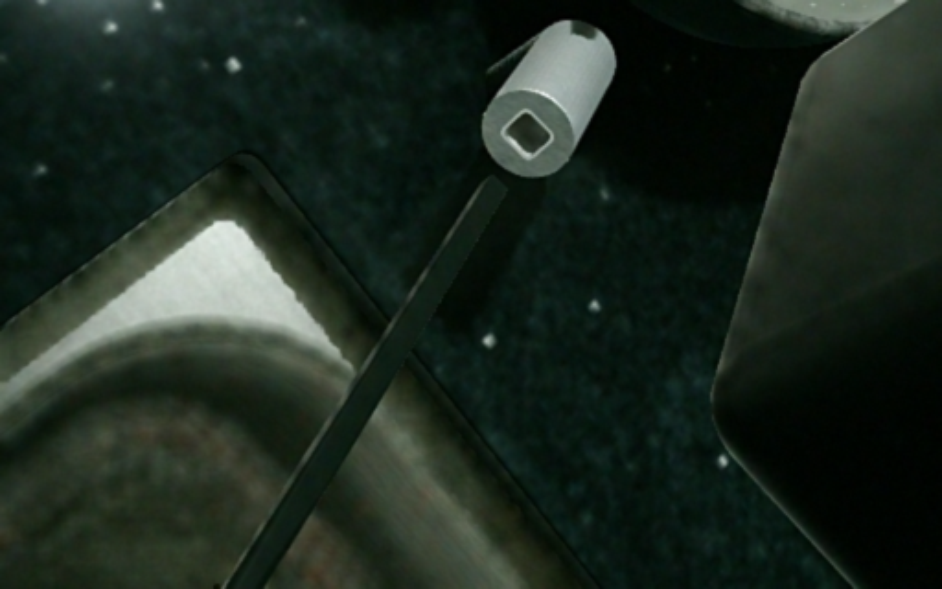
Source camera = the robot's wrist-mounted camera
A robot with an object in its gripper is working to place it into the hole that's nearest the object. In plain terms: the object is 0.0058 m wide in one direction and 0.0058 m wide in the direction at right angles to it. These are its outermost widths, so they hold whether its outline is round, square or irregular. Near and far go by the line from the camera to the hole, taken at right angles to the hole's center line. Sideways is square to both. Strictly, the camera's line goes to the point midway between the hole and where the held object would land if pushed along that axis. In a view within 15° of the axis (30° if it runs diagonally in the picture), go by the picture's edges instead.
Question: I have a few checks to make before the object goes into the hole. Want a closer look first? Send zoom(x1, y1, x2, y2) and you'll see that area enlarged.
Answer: zoom(400, 50, 590, 240)
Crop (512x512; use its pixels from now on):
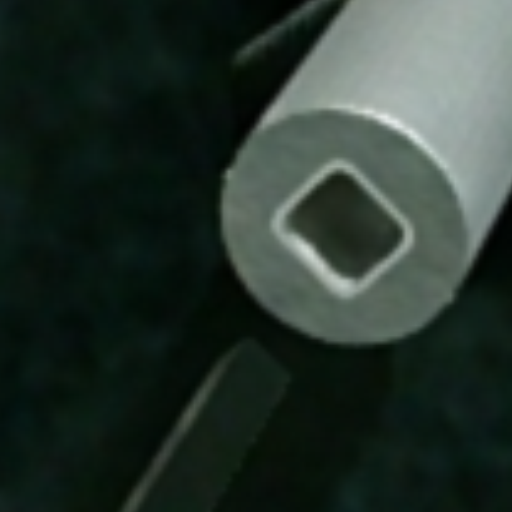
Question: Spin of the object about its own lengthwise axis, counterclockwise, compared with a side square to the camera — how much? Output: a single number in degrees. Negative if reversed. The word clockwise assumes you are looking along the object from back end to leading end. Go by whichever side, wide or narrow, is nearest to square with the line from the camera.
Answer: -15
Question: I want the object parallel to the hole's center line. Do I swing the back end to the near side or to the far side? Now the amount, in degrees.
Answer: Far side, 1 degree
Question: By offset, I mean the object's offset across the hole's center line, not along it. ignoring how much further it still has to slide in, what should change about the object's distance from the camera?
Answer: make it closer
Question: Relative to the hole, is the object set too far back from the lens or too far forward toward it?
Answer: Too far back from the lens, 3.8 mm.
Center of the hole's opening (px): x=342, y=230
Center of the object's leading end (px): x=254, y=369
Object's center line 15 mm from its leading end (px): x=205, y=447
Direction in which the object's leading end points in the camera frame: [0.30, -0.54, 0.79]
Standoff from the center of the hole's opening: 23.3 mm
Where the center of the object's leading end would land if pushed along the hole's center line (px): x=324, y=258
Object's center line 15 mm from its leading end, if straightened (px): x=204, y=449
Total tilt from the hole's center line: 1 degree
